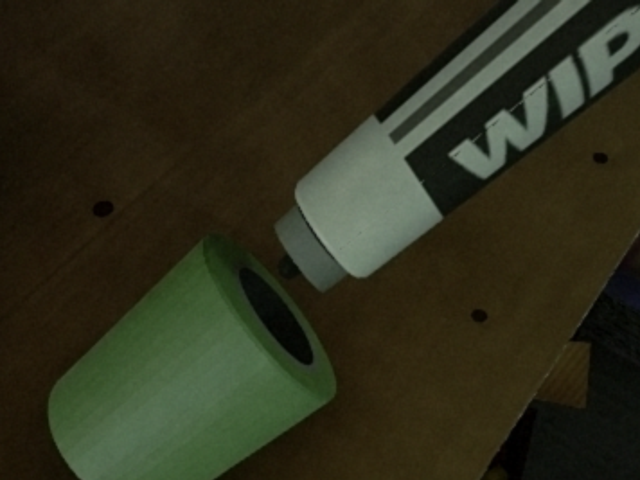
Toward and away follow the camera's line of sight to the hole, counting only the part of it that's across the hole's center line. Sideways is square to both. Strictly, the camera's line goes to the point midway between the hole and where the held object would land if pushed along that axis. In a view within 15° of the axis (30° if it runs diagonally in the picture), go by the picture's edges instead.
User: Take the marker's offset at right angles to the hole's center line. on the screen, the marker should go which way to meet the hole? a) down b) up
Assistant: a
